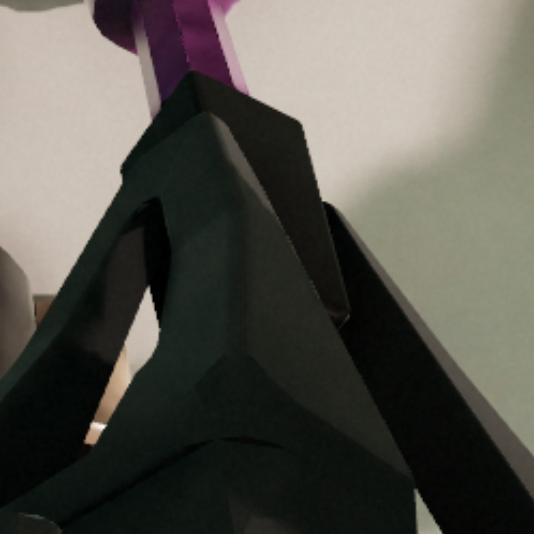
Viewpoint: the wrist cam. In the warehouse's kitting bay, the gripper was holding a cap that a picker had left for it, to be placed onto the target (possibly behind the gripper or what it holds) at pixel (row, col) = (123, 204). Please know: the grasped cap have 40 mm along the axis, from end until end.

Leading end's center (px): [210, 147]
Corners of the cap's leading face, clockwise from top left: [190, 67], [306, 123], [230, 223], [115, 171]
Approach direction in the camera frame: [-0.10, -0.50, 0.86]
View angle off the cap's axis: 35°
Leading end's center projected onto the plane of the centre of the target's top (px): [202, 114]
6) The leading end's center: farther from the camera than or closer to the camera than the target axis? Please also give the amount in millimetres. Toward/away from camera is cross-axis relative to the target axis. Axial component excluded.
Closer, 1.5 mm
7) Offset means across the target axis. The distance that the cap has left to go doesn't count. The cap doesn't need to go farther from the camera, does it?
Yes, it does.
